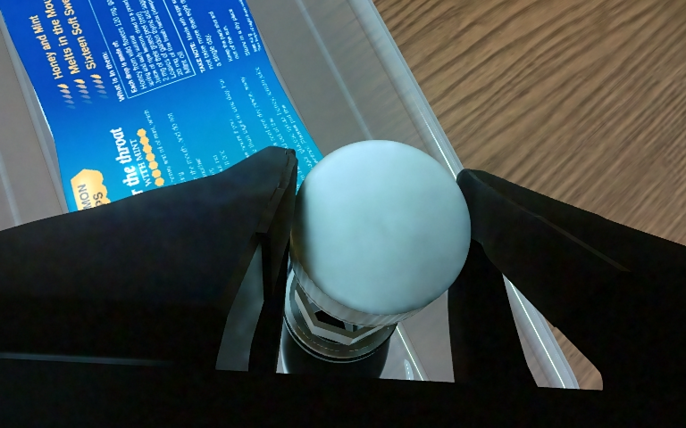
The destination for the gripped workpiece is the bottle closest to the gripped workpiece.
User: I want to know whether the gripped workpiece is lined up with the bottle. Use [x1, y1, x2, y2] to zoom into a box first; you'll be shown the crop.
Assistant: [250, 130, 520, 400]
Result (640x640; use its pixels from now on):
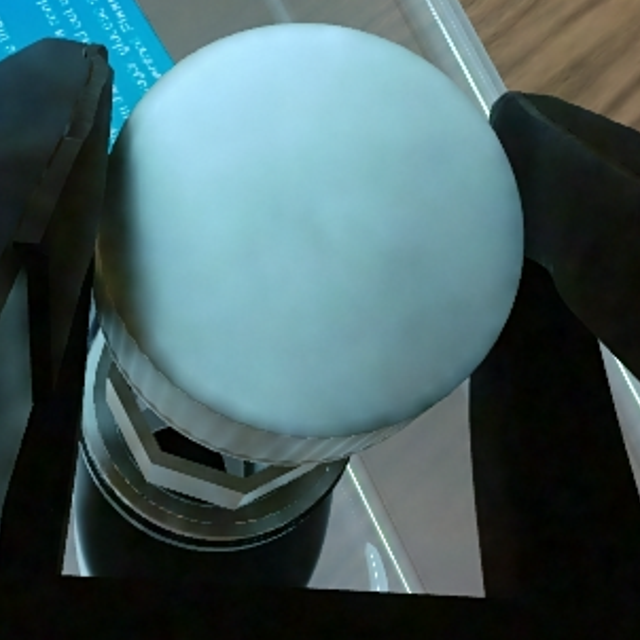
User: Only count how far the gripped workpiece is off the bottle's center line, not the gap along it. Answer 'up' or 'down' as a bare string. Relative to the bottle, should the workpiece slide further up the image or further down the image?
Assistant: down
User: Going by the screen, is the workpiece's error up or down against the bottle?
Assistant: The error is up on the screen.
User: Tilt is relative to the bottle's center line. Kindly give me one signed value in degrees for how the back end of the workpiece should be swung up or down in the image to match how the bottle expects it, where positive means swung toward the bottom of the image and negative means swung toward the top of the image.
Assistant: -3.1°
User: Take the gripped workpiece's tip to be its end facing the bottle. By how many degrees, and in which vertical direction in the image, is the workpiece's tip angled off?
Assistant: 3.1° up
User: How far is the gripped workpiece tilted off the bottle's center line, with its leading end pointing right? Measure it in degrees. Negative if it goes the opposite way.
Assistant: 0.1
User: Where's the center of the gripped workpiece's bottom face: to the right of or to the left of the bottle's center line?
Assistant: right
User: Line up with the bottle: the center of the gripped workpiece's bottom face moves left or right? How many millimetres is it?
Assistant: left, 1 mm
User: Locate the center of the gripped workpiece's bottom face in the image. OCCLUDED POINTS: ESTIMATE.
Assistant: (284, 271)
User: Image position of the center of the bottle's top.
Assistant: (234, 367)
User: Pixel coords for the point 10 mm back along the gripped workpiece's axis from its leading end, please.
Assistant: (303, 239)
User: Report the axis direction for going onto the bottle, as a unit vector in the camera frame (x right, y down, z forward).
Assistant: [-0.08, 0.33, 0.94]
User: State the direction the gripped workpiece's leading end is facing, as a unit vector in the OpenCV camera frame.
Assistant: [-0.08, 0.28, 0.96]
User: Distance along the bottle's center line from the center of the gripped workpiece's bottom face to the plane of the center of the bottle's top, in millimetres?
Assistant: Can't tell exactly from nearly end-on: about 25 to 40 mm. A look from the side would settle it.
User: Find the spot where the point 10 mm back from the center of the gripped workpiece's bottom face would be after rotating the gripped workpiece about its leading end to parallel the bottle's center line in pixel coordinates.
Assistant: (303, 232)
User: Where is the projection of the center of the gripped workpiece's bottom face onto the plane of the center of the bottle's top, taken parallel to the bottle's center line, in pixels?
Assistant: (246, 355)
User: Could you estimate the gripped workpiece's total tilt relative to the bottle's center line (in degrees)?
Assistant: 3.1 degrees
